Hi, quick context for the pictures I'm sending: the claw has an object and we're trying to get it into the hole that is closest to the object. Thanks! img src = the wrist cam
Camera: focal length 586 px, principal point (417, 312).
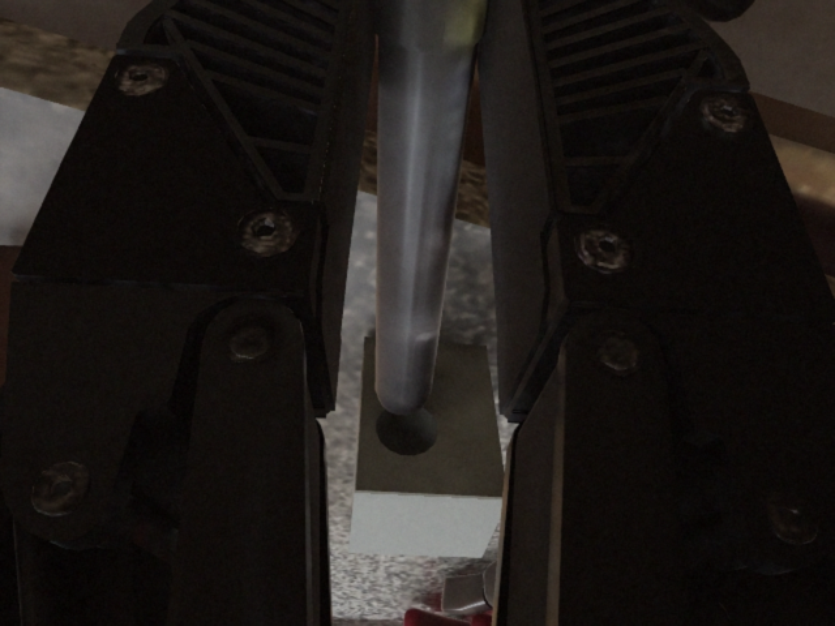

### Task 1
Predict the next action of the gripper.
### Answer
Tilt the object's back end 4 degrees to the right, pivoting on its leading end. Move the object 3 mm to the right and 6 mm toward the viewer. Then slide it straight in.
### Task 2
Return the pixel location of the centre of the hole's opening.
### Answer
(407, 428)
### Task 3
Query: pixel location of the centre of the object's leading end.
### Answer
(402, 395)
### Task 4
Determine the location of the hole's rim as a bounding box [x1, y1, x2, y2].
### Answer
[376, 403, 437, 455]
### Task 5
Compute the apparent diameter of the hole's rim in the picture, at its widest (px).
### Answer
63
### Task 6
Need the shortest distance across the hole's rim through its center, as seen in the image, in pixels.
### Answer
52
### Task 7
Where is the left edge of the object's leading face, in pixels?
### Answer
(377, 391)
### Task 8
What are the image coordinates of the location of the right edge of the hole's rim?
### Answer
(438, 434)
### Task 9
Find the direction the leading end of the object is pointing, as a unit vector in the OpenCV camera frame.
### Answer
[-0.06, 0.71, 0.70]
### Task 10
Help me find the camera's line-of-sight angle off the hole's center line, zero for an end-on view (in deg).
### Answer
36
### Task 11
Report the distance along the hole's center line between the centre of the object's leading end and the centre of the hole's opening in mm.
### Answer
7 mm
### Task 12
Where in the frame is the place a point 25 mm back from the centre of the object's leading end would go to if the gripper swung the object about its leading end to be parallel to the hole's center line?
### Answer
(413, 334)
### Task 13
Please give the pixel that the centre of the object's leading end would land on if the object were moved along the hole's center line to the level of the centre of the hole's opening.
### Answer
(400, 409)
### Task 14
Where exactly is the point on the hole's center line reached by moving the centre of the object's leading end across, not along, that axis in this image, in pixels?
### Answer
(409, 414)
